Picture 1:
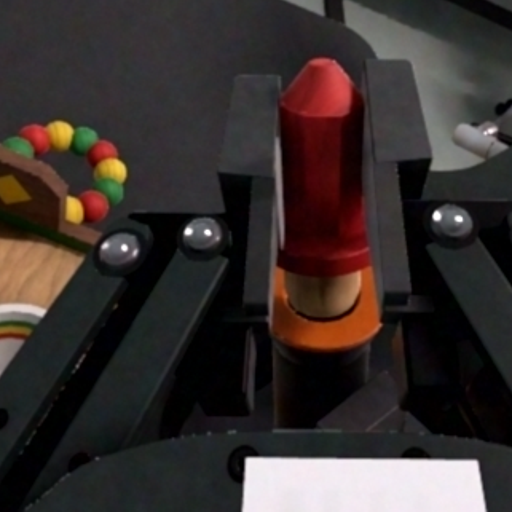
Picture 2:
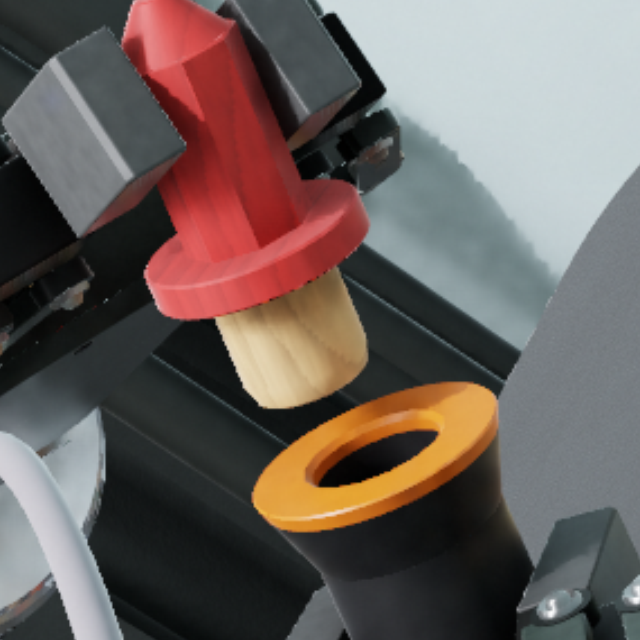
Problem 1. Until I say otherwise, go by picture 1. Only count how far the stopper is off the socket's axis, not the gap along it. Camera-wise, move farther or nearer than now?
Farther
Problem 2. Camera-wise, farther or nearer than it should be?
Nearer
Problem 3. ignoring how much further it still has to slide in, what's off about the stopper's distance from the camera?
it's too close
